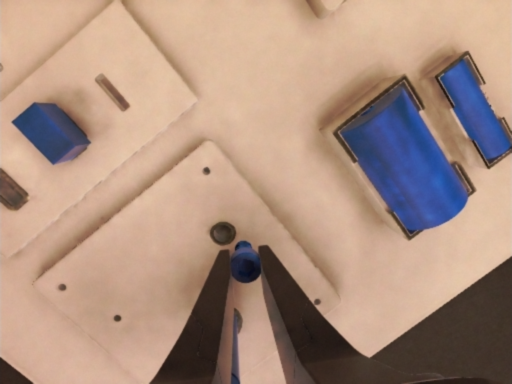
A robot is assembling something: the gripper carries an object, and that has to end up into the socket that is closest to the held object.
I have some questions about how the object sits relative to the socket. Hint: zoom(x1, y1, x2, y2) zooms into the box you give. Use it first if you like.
zoom(190, 200, 290, 300)
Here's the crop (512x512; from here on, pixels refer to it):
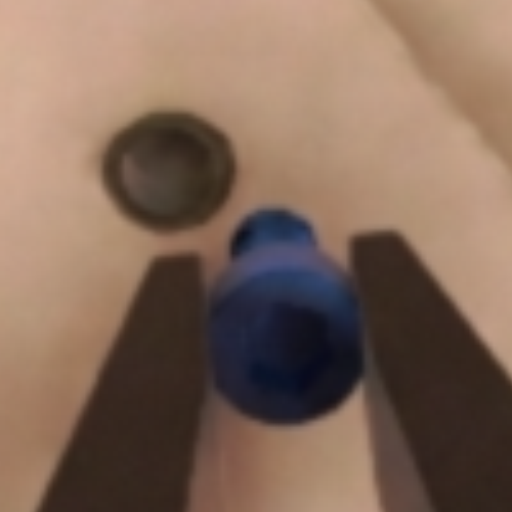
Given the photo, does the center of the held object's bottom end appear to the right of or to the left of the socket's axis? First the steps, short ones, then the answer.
Leading end at (273, 248), socket at (169, 172)
Gap along the axis ≈ 3.4 mm
Pushed straight in, it lands at (271, 234)
Its miss has a component of 99.1 px to the right
Scale that way ≈ 10.5 px/mm
Offset = 99.1 / 10.5 = 9.4 mm
Answer: right
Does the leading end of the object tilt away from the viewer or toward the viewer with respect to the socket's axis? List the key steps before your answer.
If it were straight, the object would be seen about 23° from end-on
It's seen about 16° from end-on
Its tail end leans 23 - 16 = 7° toward the viewer, so its leading end points away from the viewer
Answer: away
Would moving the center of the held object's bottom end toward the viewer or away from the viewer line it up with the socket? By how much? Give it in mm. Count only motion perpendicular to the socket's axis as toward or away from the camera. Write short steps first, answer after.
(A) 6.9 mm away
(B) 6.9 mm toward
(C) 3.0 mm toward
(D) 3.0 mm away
Leading end at (273, 248), socket at (169, 172)
Gap along the axis ≈ 3.4 mm
Pushed straight in, it lands at (271, 234)
Its miss has a component of 68.2 px away from the viewer
Scale that way ≈ 9.82 px/mm
Offset = 68.2 / 9.82 = 6.9 mm
Answer: B
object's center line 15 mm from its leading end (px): (281, 296)
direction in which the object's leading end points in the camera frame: [-0.08, -0.10, 0.99]
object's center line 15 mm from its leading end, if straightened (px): (282, 318)
